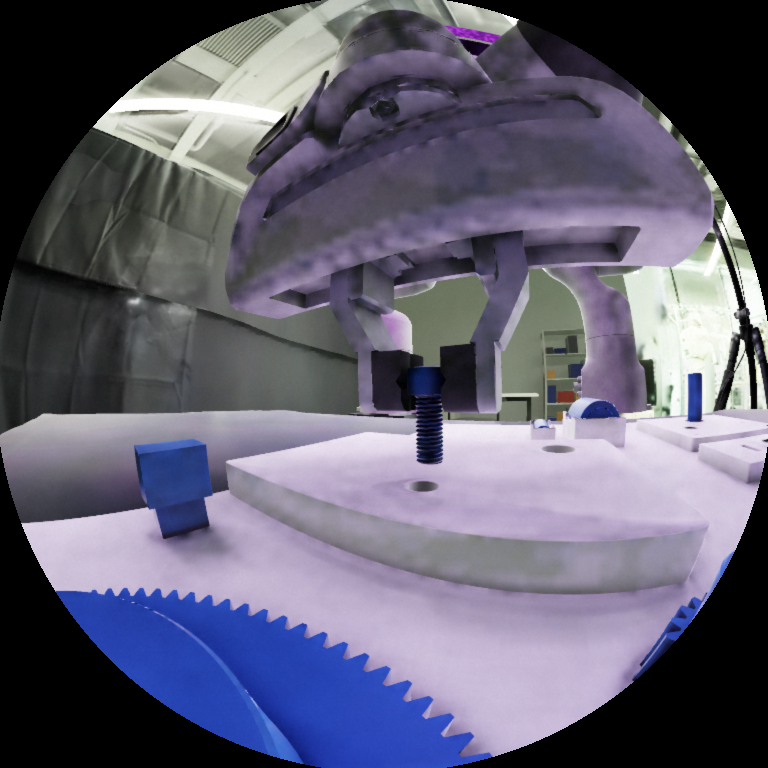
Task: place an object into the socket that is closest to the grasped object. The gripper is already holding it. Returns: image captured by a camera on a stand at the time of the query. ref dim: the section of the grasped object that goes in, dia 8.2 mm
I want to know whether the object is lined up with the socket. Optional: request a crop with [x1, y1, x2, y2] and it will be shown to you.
[360, 360, 550, 550]
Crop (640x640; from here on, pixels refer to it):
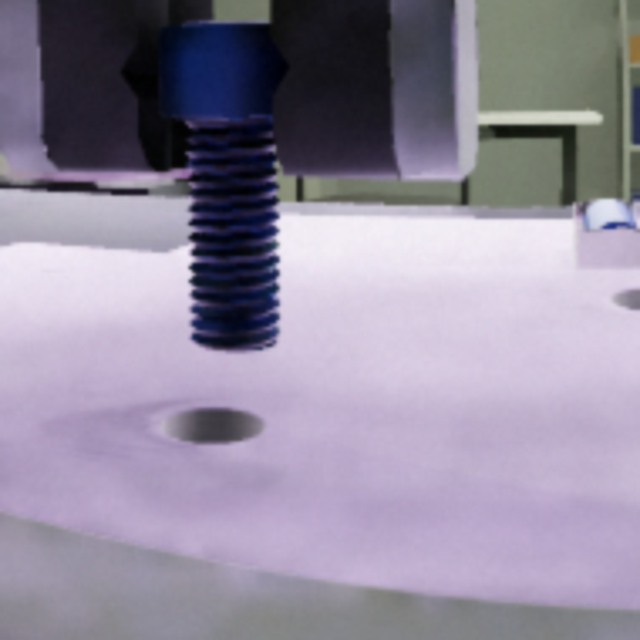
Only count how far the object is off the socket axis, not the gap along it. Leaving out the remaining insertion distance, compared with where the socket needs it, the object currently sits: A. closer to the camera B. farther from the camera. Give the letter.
B
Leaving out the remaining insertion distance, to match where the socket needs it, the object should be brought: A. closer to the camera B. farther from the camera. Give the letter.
A
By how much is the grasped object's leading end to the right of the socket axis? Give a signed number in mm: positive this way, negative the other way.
1.8
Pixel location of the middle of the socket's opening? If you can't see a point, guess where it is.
(212, 424)
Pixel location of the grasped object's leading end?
(235, 341)
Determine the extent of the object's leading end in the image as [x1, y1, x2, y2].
[190, 329, 280, 354]
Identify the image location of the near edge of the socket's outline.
(211, 442)
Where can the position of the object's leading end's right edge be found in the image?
(281, 340)
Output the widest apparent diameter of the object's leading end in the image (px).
90
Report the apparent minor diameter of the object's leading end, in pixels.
25
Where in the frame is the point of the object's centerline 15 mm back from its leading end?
(236, 175)
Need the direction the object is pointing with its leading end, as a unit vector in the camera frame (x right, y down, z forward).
[0.01, 1.00, -0.01]
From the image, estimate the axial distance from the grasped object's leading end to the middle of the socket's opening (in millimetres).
6.5
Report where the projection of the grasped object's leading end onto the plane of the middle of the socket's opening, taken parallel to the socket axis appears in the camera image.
(233, 409)
